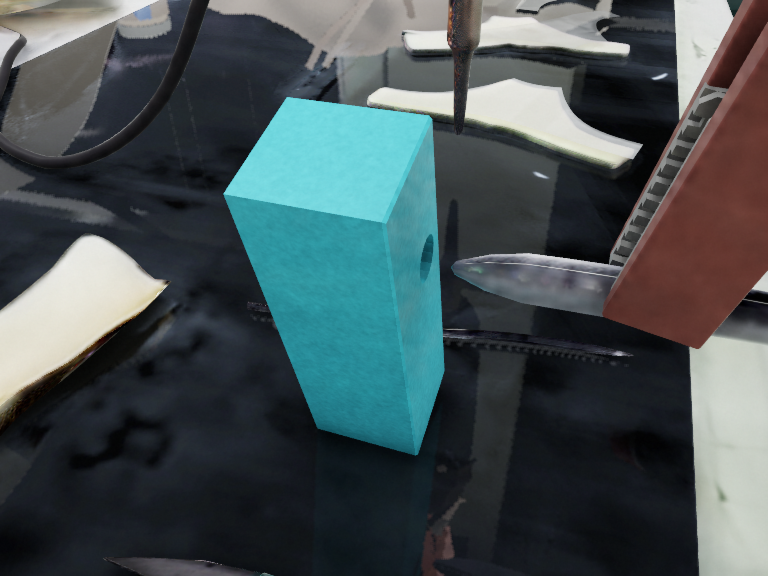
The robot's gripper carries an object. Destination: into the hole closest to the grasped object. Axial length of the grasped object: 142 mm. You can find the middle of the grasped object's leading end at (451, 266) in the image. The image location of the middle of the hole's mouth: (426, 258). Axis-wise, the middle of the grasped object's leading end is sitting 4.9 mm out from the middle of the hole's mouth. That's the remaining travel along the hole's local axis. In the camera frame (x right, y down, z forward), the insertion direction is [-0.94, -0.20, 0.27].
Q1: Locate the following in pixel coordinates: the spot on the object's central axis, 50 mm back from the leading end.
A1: (695, 308)
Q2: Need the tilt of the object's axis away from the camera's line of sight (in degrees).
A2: 80 deg
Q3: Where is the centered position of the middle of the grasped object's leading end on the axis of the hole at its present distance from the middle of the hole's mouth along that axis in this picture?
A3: (448, 263)
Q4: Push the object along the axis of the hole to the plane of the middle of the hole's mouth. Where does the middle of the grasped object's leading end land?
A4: (429, 262)
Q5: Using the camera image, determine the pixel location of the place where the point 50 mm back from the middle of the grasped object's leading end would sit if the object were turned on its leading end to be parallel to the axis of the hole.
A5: (693, 313)
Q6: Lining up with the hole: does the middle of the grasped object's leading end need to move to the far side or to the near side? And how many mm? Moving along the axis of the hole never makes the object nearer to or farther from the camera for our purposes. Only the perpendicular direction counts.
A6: near side, 4 mm
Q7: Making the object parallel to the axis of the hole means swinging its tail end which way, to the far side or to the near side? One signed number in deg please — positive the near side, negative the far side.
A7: 0
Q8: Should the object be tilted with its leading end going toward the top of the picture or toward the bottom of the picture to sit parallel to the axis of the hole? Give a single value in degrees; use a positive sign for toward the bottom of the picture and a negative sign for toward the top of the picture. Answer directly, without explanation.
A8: -1
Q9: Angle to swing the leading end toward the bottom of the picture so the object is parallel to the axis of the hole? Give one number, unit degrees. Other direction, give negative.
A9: -1
